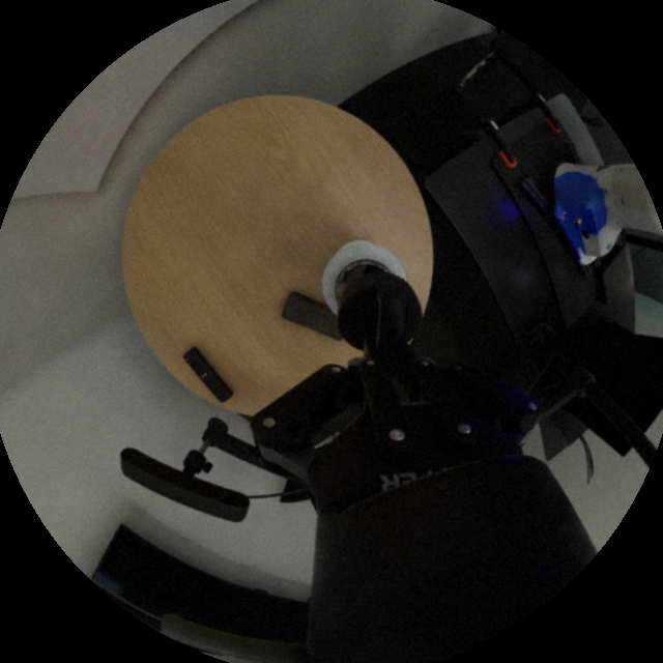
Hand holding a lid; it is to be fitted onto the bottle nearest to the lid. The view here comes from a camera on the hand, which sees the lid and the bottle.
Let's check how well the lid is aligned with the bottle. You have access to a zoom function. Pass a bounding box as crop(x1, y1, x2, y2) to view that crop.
crop(310, 230, 500, 420)
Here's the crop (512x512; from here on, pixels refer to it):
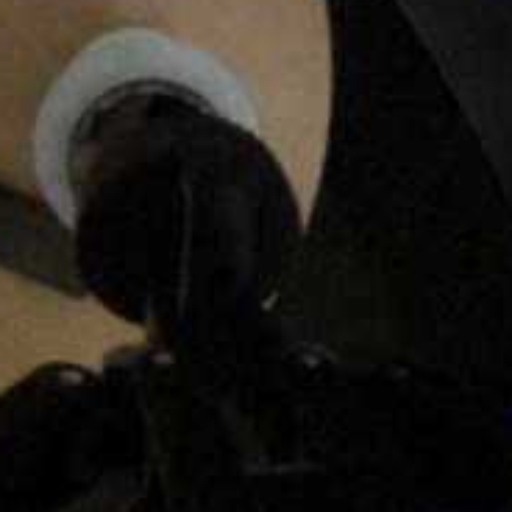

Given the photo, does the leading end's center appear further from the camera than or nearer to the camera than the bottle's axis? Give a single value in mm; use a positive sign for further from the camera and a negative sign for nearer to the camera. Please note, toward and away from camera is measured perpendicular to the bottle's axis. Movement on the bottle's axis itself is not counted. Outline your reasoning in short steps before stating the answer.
Leading end at (182, 208), bottle at (153, 172)
Gap along the axis ≈ 18.5 mm
Pushed straight on, it lands at (177, 193)
Its miss has a component of 26.2 px further from the camera
Scale that way ≈ 2.82 px/mm
Offset = 26.2 / 2.82 = 9.3 mm
=> 9.3

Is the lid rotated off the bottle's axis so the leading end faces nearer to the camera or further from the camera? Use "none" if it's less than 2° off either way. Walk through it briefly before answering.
Leading end at (182, 208)
50 mm back along its center line: (203, 319)
If it were straight, that would be at (202, 268)
The difference has a component of 53.0 px further from the camera
At about 3.6 px/mm, that's 53.0 / 3.6 = 14.7 mm
Its back end leans asin(14.7 / 50) = 17° that way, so its leading end points nearer to the camera
=> nearer

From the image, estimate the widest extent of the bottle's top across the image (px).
167 px

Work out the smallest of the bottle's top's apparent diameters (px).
161 px

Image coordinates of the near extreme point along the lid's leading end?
(152, 116)

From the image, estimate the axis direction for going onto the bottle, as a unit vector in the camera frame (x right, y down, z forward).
[0.08, -0.39, 0.92]

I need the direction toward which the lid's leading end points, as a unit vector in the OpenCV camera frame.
[0.04, -0.64, 0.76]
